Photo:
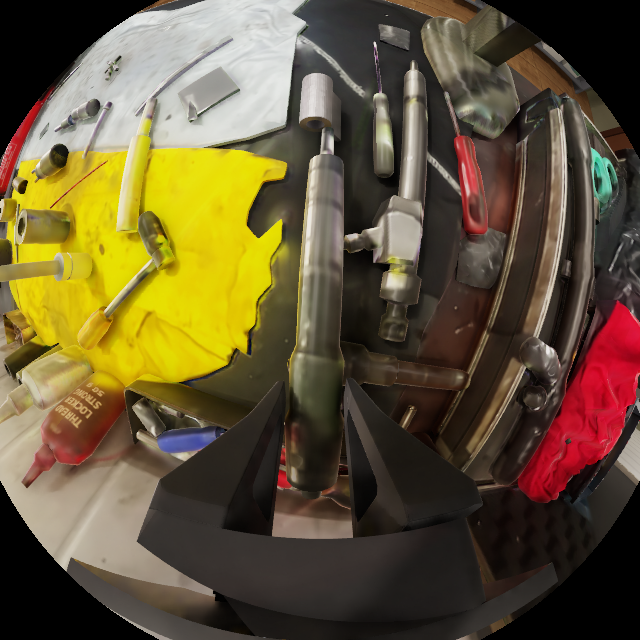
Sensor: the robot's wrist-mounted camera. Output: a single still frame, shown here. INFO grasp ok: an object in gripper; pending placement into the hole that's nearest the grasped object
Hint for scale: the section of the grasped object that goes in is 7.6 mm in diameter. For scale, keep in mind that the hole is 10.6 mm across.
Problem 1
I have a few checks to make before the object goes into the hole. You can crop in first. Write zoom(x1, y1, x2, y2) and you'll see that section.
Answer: zoom(260, 70, 360, 170)
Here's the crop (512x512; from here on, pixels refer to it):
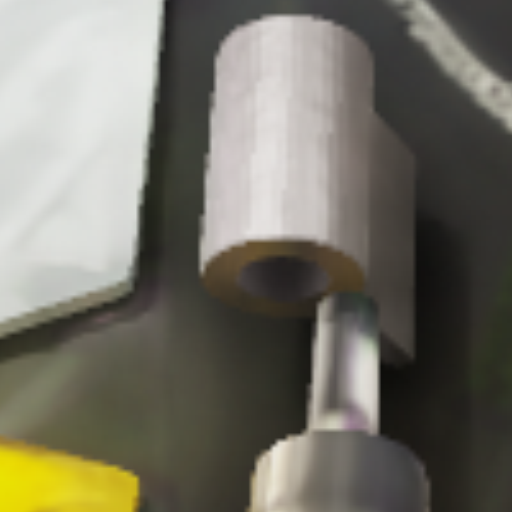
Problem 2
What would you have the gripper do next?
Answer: Swing the object's back end 15 degrees to the far side, pivoting on its leading end. Shift the object 7.8 mm left and 4.0 mm to the near side. Then push it straight in.
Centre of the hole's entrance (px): (283, 279)
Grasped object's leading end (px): (348, 307)
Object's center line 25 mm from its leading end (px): (341, 457)
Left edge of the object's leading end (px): (317, 306)
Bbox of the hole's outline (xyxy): [237, 256, 328, 300]
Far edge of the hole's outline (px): (283, 300)
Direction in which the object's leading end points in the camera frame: [0.04, -1.00, 0.02]
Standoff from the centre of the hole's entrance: 1.6 mm
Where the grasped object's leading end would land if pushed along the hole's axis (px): (349, 297)
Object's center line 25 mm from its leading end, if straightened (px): (343, 484)
